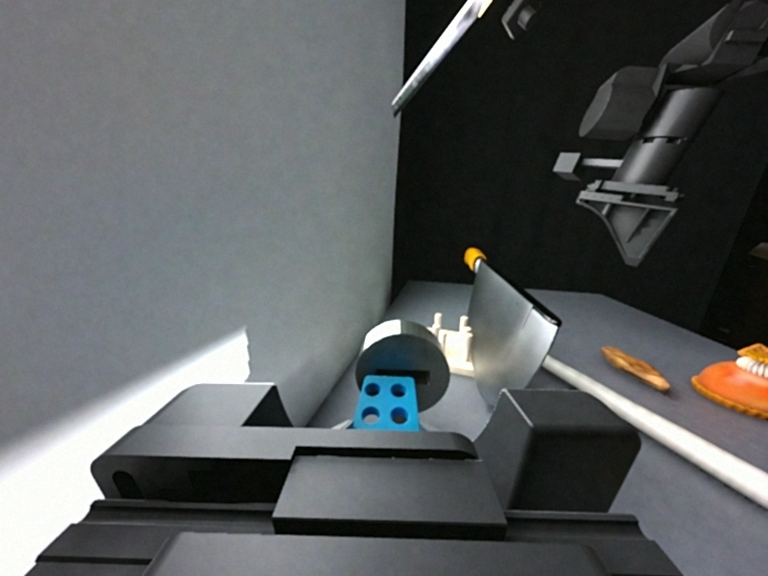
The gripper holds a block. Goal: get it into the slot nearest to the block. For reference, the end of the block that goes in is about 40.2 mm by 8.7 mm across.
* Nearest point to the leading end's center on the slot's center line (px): (402, 380)
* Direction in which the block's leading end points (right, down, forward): [0.06, -0.42, 0.90]
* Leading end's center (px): (389, 379)
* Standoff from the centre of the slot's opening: 0.0044 m
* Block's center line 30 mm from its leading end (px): (387, 414)

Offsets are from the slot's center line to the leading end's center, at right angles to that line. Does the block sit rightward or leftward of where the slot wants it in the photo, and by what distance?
Leftward, 10.6 mm
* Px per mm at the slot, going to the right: 1.2
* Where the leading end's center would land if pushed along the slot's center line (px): (389, 376)
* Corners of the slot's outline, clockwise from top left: (375, 369), (430, 370), (429, 384), (375, 382)
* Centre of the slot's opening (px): (402, 376)
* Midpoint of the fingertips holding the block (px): (383, 426)
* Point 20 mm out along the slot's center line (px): (402, 394)

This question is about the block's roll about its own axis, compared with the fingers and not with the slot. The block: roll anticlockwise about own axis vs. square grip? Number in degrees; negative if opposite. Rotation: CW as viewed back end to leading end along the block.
2

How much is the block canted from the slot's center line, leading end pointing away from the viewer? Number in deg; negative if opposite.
-10

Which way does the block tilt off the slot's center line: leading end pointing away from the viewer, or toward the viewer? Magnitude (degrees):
Toward, 10°
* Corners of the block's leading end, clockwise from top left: (365, 375), (412, 376), (412, 384), (366, 383)
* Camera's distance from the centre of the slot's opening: 19.7 cm
